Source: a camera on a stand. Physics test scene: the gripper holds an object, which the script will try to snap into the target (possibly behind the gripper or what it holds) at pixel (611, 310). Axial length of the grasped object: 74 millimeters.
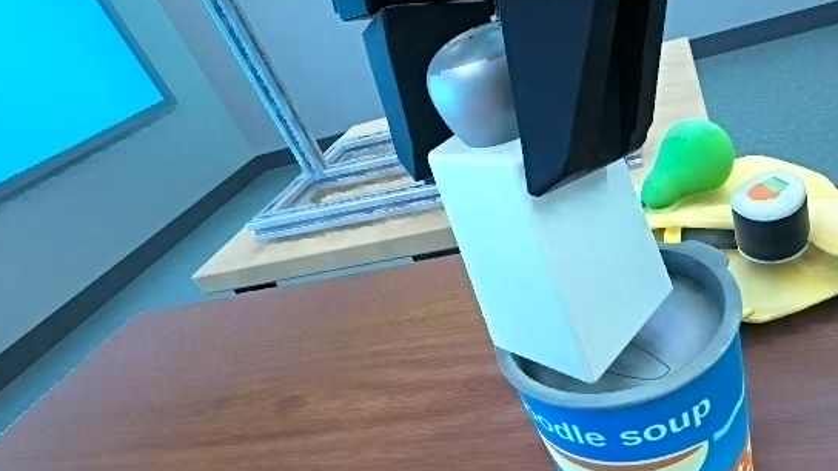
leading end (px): (582, 318)
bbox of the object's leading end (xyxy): [493, 266, 676, 388]
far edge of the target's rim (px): (592, 255)
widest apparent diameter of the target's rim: 221 px
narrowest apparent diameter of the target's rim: 136 px
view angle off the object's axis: 51 degrees
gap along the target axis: 2.3 mm
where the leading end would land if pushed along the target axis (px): (585, 325)
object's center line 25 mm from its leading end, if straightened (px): (556, 240)
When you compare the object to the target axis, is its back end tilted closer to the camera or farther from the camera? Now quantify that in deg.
1 degree closer
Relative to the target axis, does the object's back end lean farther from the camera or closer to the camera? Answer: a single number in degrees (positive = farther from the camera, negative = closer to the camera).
-1
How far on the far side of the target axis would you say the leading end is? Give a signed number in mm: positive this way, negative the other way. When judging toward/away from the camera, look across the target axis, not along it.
-3.1
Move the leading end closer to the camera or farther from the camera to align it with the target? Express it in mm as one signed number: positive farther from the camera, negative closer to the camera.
3.1
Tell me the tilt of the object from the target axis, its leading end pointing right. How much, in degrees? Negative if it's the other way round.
1
